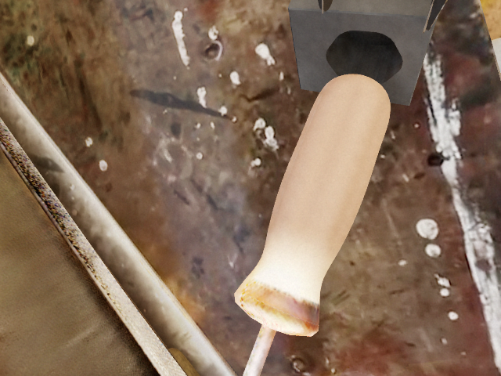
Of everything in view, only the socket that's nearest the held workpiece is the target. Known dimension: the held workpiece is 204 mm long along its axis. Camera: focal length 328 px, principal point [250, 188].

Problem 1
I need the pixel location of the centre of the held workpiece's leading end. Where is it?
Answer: [359, 88]
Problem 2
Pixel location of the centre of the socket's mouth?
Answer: [362, 60]
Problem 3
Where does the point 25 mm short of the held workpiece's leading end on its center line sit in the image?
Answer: [341, 137]
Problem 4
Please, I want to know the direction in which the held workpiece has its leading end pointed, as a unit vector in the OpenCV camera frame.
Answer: [0.38, -0.89, 0.25]
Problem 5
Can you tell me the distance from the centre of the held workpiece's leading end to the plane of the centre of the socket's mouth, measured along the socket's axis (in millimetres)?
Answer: 13.7
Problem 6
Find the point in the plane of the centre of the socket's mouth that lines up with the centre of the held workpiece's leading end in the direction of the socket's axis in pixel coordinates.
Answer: [367, 64]
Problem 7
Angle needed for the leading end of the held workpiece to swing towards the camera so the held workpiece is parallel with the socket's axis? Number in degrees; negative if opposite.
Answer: -2
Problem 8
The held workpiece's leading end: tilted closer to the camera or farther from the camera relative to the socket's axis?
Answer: closer
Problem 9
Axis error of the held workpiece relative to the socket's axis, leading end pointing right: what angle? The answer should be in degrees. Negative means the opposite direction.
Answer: 2
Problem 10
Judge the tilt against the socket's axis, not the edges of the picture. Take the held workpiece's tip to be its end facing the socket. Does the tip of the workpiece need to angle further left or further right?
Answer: Further left
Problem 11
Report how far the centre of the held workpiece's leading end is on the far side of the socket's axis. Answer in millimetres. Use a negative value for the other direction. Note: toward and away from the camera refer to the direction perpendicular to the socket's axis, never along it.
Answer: 1.7
